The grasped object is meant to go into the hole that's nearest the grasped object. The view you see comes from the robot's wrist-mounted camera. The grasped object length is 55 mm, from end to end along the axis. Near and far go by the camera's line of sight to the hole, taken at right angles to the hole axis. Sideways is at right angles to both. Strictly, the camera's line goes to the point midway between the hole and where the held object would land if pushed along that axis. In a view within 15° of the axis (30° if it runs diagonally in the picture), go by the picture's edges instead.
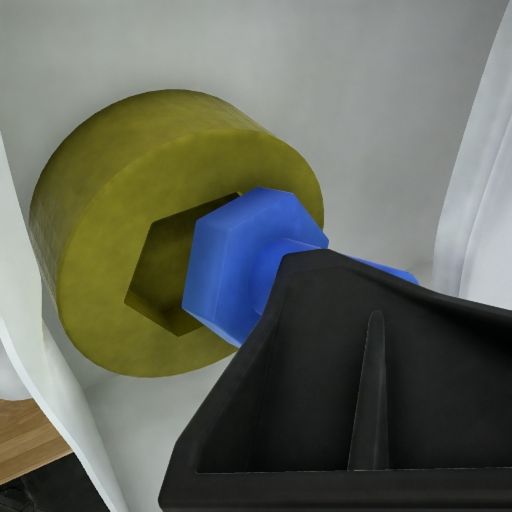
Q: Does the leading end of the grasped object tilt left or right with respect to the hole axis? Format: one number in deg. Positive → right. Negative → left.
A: -20
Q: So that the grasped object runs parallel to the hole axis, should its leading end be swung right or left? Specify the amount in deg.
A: right, 20°
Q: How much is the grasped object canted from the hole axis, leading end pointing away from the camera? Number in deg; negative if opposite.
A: 6
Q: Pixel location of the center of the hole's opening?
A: (207, 268)
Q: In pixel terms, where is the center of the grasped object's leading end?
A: (242, 265)
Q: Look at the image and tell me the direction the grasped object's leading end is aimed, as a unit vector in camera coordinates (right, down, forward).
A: [-0.69, -0.22, 0.69]
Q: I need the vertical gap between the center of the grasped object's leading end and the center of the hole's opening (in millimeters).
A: 8 mm
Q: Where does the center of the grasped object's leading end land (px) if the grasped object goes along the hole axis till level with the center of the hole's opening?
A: (230, 251)
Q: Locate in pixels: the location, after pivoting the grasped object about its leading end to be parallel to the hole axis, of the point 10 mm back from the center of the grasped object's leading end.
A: (259, 284)
